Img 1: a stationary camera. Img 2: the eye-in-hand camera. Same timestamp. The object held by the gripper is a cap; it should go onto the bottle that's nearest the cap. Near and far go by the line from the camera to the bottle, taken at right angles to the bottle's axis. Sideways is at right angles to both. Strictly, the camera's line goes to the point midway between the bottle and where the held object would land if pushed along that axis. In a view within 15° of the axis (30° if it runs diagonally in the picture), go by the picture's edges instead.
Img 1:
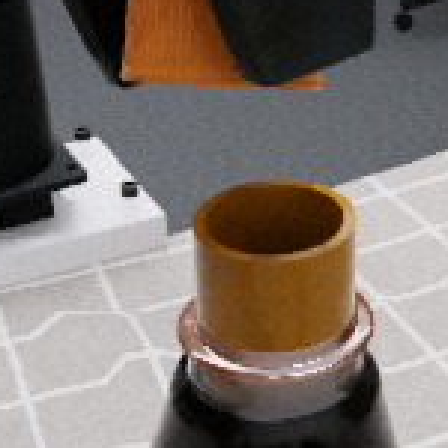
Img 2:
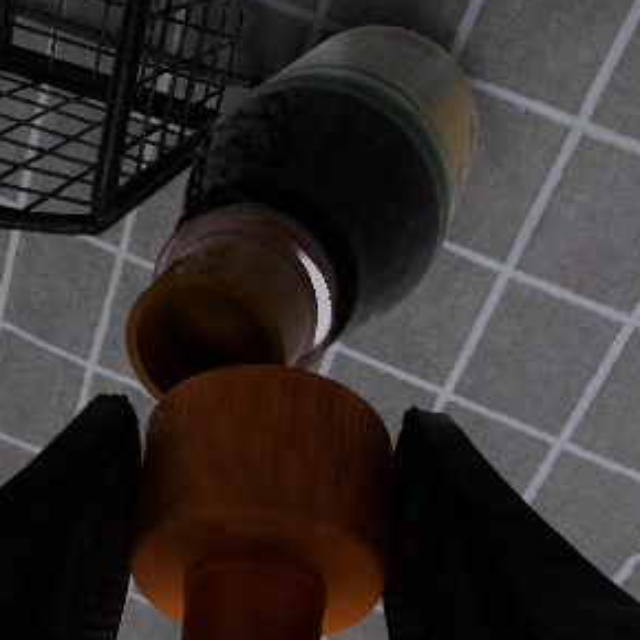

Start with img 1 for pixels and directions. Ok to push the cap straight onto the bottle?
Not yet. Tilt the cap's rear end 6.3° left and 20.2° toward the camera, pivoting on its leading end. Move the cap 7 mm right and 13 mm toward the camera. Then slide it straight on.
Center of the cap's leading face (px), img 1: (221,84)
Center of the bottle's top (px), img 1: (274,218)
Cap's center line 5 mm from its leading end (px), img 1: (222,51)
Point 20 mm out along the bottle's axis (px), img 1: (269,93)
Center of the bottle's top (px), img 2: (203,351)
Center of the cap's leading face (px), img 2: (268,446)
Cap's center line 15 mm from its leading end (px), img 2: (258,547)
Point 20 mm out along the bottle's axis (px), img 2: (150,421)
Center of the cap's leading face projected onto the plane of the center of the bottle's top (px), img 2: (300,385)
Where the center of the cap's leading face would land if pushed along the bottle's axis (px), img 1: (227,180)
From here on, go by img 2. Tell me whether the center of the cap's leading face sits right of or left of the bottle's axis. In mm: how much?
15 mm right
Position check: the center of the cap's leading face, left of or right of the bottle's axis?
Right
